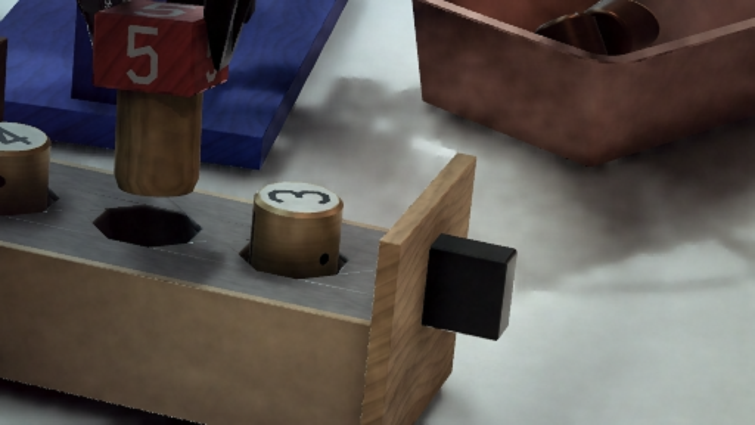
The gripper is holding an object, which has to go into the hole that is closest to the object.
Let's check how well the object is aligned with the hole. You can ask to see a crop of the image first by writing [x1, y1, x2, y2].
[20, 0, 340, 320]
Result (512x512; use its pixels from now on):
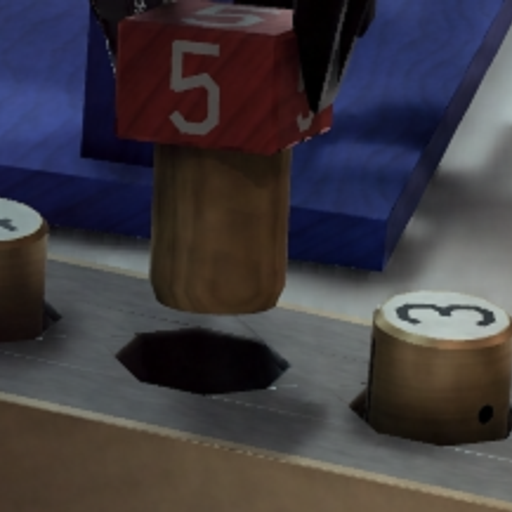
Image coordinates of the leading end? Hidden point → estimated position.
x=216, y=302
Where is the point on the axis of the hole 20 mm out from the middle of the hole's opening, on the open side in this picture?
x=210, y=255
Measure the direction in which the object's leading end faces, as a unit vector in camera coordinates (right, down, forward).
[-0.06, 0.97, 0.22]
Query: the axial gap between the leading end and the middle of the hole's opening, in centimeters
1.06 cm
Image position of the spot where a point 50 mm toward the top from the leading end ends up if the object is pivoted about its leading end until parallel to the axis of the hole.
x=236, y=34
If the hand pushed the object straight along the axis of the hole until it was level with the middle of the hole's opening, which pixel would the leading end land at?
x=212, y=358
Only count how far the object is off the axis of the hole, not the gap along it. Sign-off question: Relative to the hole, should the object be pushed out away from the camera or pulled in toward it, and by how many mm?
In toward the camera, 1.7 mm
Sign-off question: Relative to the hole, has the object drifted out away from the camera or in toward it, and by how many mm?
Out away from the camera, 1.7 mm
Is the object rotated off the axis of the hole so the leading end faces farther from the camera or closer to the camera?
closer
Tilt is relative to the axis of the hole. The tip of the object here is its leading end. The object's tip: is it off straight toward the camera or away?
Toward, by 10°.
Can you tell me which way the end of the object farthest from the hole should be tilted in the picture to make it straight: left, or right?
Right
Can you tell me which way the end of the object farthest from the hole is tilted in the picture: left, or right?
Left
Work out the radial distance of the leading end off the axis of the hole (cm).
0.24 cm
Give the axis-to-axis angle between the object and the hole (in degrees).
10 deg
